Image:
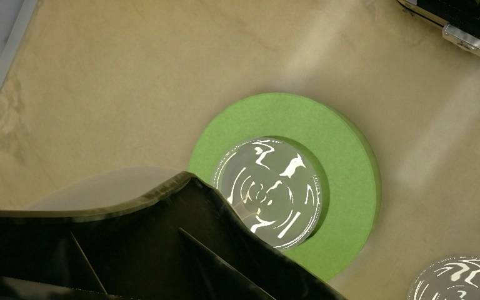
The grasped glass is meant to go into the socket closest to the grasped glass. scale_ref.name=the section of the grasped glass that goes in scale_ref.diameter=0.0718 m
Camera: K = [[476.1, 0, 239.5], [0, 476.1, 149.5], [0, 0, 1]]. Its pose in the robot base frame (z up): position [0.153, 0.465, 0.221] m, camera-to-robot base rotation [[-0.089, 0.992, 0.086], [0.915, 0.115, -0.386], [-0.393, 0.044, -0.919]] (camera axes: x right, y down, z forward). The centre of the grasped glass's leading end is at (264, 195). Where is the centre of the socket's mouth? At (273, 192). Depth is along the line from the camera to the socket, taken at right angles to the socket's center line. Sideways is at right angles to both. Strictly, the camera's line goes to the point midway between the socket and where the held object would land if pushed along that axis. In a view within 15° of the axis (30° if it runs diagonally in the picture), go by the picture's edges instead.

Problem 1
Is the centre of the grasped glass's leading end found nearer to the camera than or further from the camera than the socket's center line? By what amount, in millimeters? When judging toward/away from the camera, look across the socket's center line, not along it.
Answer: 0.3 mm nearer
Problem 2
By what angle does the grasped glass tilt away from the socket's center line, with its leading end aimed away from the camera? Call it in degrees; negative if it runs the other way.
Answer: 1
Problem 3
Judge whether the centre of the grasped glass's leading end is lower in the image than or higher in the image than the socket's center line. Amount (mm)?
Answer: 0.6 mm higher
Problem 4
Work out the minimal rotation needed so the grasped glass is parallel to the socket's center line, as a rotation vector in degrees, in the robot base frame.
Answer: [3, -4, 0]
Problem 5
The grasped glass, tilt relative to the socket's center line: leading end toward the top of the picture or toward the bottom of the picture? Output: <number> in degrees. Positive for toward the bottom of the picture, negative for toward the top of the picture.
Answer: -5
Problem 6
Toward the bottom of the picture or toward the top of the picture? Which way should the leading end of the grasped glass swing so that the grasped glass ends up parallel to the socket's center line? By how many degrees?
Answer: 5 deg down
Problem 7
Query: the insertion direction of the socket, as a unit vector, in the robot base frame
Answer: [0.00, 0.00, -1.00]
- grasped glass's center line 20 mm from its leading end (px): (254, 202)
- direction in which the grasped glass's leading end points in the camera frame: [0.35, -0.12, 0.93]
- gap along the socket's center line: 16.4 mm
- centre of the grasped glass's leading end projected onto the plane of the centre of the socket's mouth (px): (273, 191)
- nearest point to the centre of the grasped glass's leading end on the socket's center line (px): (264, 196)
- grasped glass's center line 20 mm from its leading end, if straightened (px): (252, 199)
